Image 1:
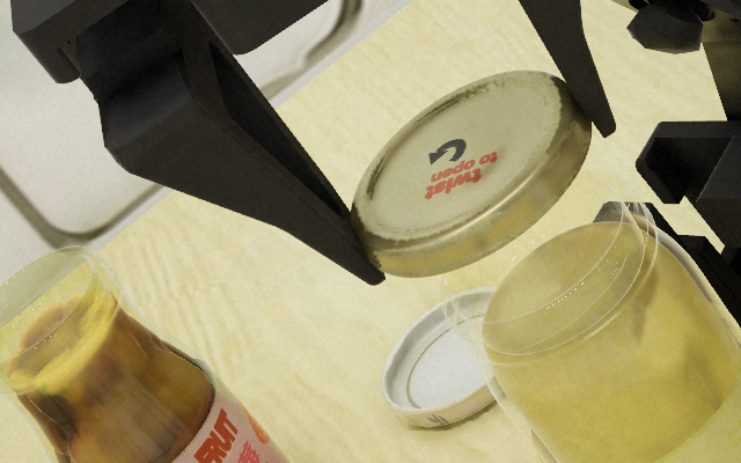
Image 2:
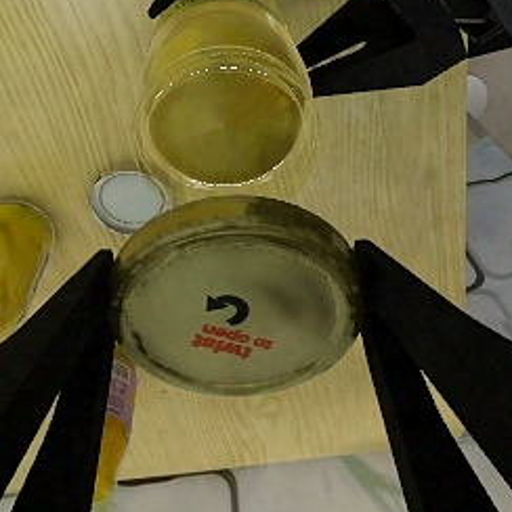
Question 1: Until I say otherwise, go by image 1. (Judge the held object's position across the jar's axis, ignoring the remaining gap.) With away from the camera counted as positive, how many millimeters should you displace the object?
17.7 mm
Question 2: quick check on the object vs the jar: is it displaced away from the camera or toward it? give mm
toward the camera, 17.7 mm
